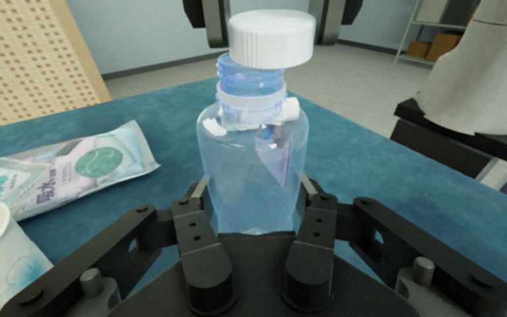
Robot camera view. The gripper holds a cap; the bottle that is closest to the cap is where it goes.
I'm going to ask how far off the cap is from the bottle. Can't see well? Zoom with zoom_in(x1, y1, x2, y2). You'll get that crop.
zoom_in(140, 0, 370, 230)
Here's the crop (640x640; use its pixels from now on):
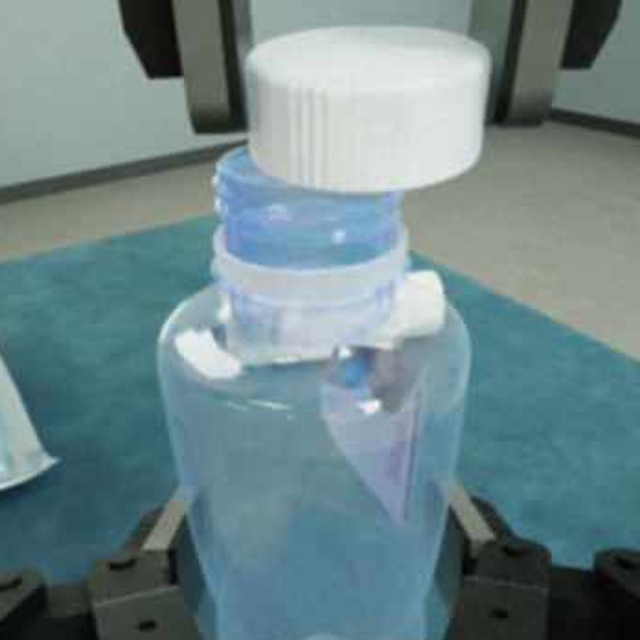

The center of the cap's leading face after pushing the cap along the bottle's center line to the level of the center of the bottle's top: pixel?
(363, 169)

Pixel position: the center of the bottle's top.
(308, 158)

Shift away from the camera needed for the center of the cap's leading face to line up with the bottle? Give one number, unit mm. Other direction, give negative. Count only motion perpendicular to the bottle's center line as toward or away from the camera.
6.2

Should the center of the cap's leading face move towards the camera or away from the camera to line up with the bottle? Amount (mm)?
6.2 mm away

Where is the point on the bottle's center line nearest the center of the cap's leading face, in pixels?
(308, 138)

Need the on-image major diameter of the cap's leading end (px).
229

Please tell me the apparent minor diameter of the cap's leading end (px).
80

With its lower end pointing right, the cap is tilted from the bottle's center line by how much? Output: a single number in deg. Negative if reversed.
0

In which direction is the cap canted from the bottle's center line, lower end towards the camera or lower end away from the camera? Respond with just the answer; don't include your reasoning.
away

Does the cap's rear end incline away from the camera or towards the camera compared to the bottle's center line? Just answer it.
towards

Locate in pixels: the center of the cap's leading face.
(363, 148)

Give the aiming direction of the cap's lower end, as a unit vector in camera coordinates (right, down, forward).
[0.03, 0.72, 0.69]
